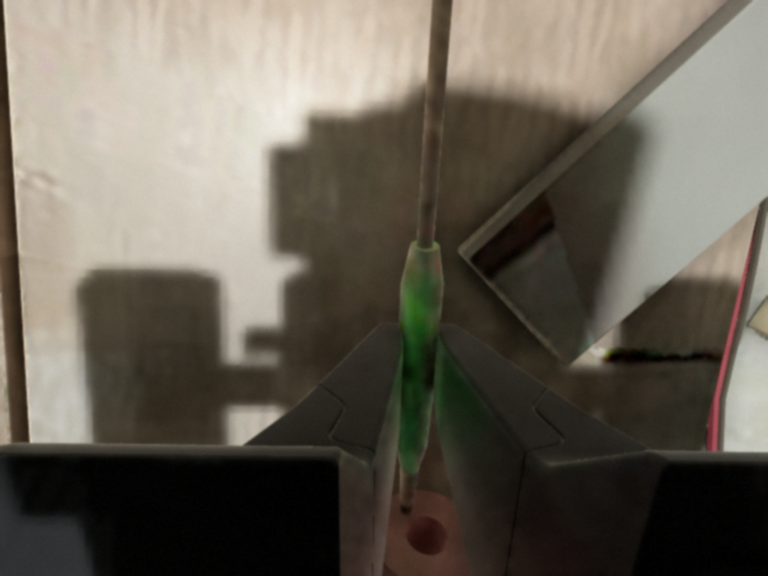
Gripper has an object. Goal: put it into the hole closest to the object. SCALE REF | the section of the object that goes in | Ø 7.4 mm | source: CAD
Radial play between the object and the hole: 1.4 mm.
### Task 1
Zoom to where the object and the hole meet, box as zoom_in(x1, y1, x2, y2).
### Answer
zoom_in(320, 386, 510, 576)
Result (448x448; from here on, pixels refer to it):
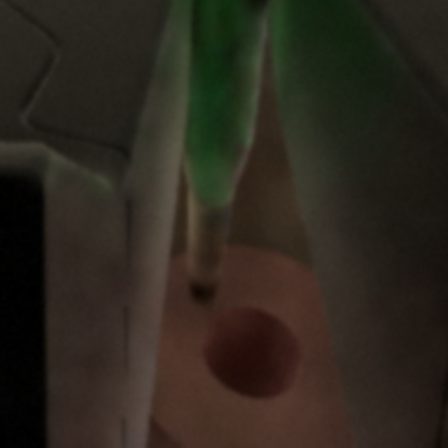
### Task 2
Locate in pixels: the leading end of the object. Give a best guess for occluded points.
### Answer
(203, 293)
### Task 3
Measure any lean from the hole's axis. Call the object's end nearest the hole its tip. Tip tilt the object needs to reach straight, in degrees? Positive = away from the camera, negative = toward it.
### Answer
-2.2°
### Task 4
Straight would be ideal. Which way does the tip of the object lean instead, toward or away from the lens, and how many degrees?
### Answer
Away from the lens, 2.2°
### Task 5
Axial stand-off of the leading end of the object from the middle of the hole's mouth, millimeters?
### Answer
1 mm
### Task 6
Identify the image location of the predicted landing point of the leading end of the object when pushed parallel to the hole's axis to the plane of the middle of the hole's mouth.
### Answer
(201, 301)
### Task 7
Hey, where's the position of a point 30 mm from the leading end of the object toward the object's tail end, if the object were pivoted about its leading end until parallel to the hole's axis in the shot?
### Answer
(258, 73)
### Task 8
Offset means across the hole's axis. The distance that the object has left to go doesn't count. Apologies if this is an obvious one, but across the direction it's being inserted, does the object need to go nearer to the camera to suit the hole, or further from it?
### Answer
nearer
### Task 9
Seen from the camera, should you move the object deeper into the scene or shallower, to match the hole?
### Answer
Shallower
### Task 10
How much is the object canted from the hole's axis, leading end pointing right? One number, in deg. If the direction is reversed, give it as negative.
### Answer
6.7
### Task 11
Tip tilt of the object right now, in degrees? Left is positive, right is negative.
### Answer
-6.7°
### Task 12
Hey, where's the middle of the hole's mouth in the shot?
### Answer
(252, 351)
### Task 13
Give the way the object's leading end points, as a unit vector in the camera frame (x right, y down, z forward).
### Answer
[-0.03, 0.87, 0.49]
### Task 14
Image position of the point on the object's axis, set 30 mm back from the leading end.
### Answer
(218, 72)
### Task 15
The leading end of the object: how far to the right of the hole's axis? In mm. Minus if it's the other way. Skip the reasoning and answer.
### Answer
-6
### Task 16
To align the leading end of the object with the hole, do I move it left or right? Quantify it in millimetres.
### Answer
right, 6 mm
